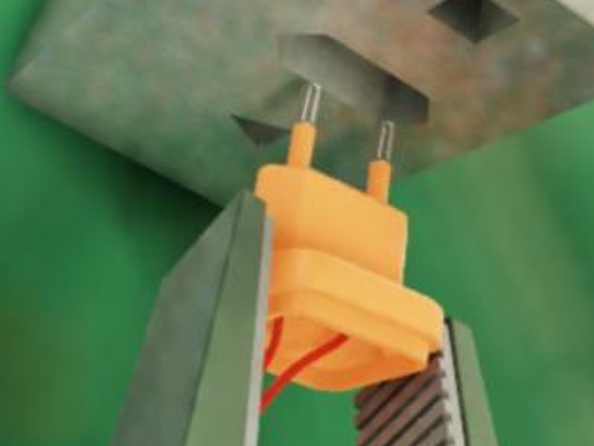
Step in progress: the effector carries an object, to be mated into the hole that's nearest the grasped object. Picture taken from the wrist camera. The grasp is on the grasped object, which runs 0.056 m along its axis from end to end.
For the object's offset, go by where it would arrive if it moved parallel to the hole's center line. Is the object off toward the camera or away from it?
away

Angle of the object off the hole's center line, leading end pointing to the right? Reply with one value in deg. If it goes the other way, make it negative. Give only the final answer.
-5

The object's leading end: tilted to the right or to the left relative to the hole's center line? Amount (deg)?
left, 5°
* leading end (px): (349, 104)
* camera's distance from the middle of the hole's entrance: 19.5 cm
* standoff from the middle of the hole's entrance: 1.3 mm
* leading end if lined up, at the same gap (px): (352, 86)
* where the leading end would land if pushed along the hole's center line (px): (351, 98)
